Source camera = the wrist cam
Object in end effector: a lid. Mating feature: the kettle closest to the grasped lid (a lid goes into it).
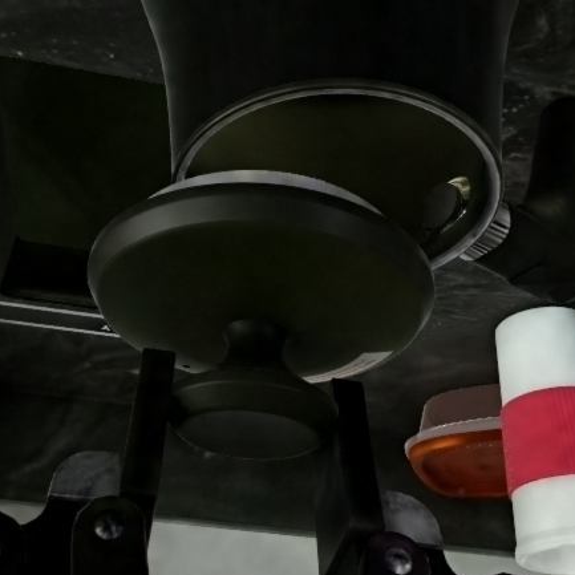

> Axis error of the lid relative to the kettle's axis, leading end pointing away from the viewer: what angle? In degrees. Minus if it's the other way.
-1

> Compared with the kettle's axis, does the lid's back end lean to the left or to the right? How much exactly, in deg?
left, 1 degree

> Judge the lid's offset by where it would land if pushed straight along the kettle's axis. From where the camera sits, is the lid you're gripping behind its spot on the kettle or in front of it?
Behind

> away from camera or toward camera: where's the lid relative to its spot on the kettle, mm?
away from camera, 6.9 mm
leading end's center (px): [262, 258]
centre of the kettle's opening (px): [333, 207]
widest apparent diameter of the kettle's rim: 312 px
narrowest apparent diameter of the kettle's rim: 192 px
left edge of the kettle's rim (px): [182, 205]
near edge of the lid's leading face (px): [256, 168]
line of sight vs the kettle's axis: 52 degrees
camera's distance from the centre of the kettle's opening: 17.9 cm
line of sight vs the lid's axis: 57 degrees
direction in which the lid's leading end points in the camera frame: [0.07, -0.80, 0.60]
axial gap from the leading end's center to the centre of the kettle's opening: 11.0 mm
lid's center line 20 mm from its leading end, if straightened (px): [258, 330]
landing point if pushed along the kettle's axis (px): [264, 223]
